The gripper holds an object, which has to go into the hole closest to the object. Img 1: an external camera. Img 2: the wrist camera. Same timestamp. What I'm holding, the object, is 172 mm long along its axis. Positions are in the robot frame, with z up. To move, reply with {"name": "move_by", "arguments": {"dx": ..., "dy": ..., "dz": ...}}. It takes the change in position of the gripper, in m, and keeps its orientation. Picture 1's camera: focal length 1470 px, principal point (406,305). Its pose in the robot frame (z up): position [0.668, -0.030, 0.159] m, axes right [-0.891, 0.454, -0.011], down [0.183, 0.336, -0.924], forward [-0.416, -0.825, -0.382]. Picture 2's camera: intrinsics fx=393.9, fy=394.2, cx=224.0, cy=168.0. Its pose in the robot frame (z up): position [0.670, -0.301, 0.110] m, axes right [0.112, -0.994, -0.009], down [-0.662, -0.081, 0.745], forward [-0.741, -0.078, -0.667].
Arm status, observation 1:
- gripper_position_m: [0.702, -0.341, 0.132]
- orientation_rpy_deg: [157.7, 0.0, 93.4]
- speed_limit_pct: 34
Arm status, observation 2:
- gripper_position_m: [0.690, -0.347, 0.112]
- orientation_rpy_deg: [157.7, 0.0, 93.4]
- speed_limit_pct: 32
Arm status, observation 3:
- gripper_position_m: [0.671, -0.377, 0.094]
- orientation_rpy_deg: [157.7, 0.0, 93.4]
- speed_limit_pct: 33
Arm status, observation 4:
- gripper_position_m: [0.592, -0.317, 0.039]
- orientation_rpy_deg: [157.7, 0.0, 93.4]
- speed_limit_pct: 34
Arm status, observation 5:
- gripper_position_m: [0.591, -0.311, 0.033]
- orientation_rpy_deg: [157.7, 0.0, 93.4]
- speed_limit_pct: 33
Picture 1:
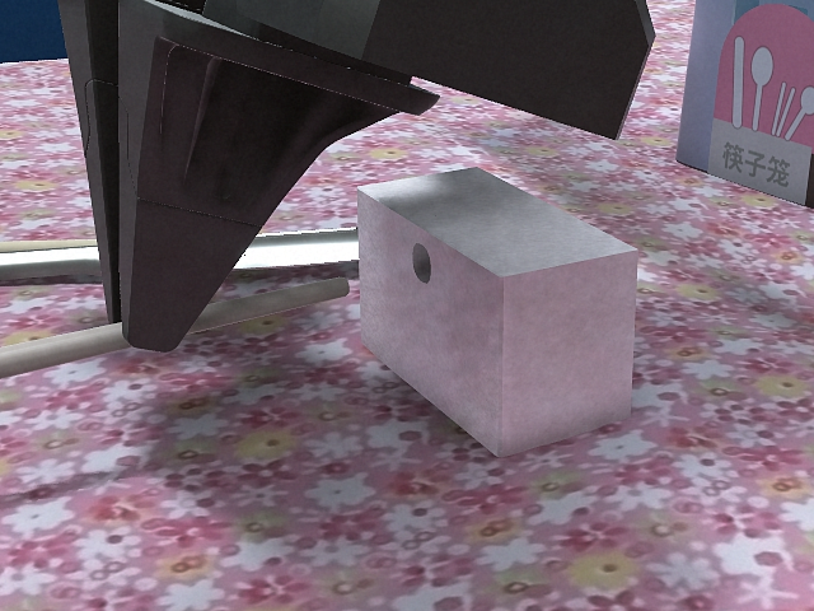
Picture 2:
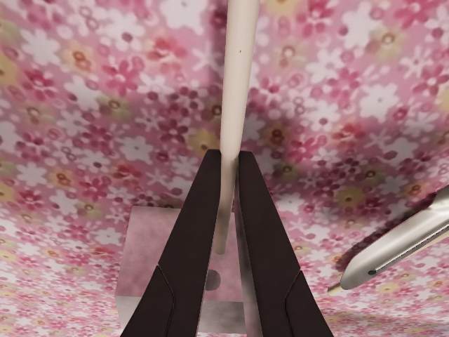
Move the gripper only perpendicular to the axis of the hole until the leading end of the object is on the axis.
{"name": "move_by", "arguments": {"dx": 0.000, "dy": 0.002, "dz": 0.003}}
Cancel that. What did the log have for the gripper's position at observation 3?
[0.671, -0.377, 0.094]
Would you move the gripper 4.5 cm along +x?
{"name": "move_by", "arguments": {"dx": 0.045, "dy": 0.000, "dz": 0.000}}
